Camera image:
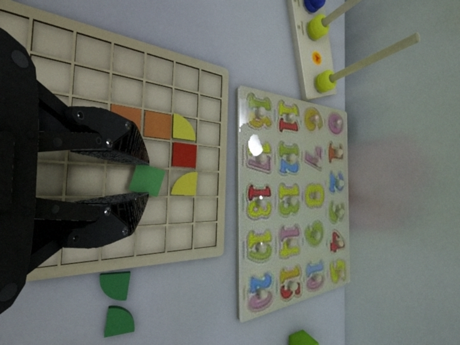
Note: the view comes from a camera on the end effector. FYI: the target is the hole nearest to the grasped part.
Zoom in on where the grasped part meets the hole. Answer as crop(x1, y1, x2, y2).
crop(100, 140, 200, 240)
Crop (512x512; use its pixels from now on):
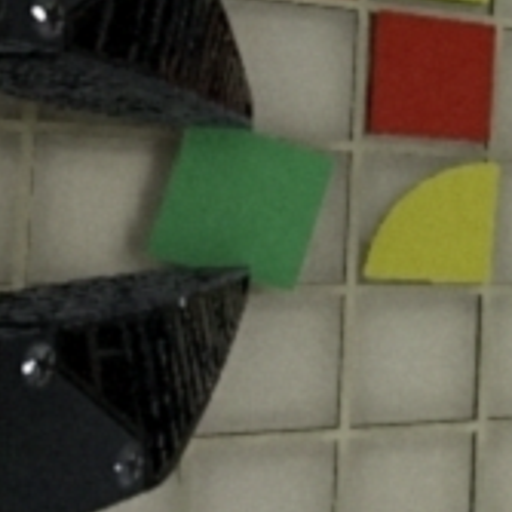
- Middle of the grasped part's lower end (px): [240, 204]
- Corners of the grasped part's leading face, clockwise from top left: [190, 114], [329, 159], [287, 290], [141, 253]
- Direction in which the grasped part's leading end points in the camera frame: [-0.55, 0.04, 0.83]
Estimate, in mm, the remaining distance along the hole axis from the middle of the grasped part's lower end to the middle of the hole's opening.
Hard to tell when looking along the axis: probably 11 to 35 mm. A side view would help.
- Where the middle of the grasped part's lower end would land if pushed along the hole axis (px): [232, 203]
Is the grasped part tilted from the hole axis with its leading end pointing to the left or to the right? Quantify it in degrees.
Can't tell exactly from this view: probably between 12° left and 17° right. I'd look again from closer, or from another side.
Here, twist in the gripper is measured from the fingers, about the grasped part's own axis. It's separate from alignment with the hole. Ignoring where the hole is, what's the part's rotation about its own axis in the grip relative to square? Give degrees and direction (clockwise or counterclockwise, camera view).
16° clockwise
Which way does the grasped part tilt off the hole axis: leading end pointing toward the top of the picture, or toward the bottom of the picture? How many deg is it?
Can't tell exactly from this view: somewhere between 18° up and 13° down. A closer look or another angle would help.
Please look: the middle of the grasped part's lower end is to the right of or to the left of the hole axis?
Left
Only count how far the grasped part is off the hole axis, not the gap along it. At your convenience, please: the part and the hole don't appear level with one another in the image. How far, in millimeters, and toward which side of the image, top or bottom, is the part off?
Toward the top, 2.5 mm
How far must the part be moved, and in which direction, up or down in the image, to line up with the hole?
2.5 mm down
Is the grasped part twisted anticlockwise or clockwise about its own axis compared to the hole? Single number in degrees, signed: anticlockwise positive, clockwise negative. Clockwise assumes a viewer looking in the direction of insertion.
-15
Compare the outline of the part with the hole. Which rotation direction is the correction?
Counterclockwise
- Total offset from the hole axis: 9.1 mm
